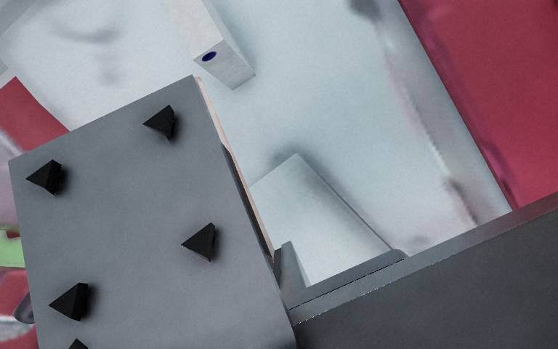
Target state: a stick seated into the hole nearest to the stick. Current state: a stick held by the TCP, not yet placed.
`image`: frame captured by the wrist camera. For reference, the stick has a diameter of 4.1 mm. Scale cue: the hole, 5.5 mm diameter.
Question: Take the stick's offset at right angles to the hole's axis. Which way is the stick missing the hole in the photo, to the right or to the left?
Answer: It's missing it to the left.
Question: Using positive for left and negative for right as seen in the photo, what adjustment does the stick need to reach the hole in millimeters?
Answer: -9.1 mm
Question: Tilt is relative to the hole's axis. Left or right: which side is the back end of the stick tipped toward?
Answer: Left
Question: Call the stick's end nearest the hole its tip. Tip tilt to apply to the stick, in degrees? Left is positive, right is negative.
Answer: +5°
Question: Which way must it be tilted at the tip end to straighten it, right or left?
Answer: left
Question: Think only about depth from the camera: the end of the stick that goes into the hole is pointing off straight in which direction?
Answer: Away from the camera
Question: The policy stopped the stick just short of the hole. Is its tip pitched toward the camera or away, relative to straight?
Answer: Its tip is pitched away from the camera.
